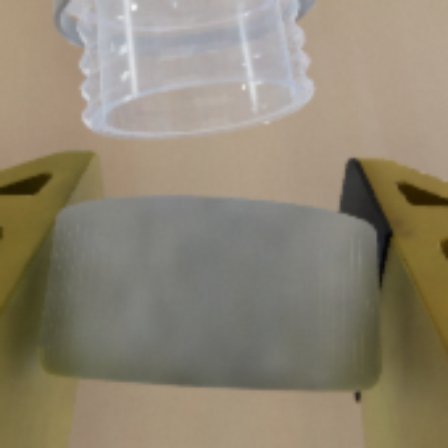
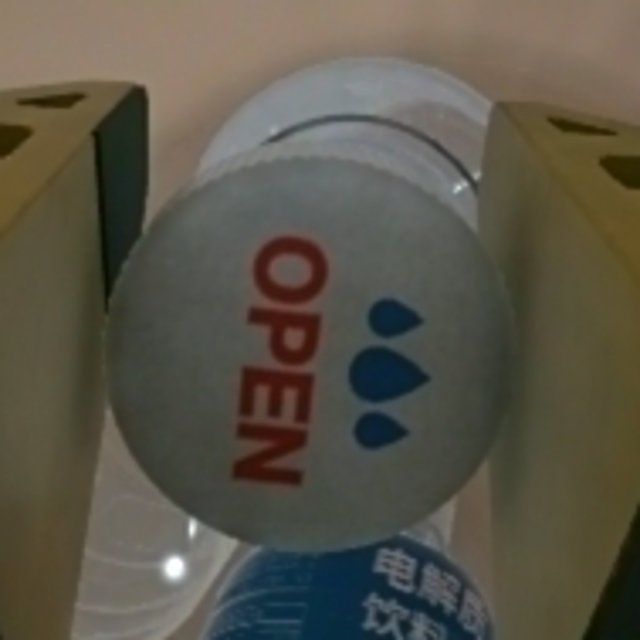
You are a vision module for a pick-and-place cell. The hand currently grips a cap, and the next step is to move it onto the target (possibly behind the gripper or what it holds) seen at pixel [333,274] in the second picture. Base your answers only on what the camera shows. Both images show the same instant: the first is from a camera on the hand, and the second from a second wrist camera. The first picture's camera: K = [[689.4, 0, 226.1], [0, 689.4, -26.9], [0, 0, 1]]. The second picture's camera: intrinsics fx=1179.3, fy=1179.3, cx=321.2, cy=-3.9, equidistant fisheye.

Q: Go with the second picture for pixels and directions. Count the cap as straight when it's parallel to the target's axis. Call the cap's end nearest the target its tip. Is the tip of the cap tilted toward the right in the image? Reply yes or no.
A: no
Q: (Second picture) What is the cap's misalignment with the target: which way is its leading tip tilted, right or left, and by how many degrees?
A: Left, 10 degrees
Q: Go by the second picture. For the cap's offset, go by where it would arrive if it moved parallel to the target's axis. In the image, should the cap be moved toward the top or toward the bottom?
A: Top
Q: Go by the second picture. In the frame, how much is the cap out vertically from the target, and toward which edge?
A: 3.5 mm, toward the bottom edge
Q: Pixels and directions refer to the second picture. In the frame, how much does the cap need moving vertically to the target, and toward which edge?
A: 3.5 mm, toward the top edge
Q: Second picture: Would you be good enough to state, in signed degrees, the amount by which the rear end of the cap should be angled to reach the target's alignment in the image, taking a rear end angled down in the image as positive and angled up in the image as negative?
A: -5°
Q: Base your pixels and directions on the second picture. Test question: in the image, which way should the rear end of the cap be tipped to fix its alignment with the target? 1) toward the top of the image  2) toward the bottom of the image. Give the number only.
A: 1
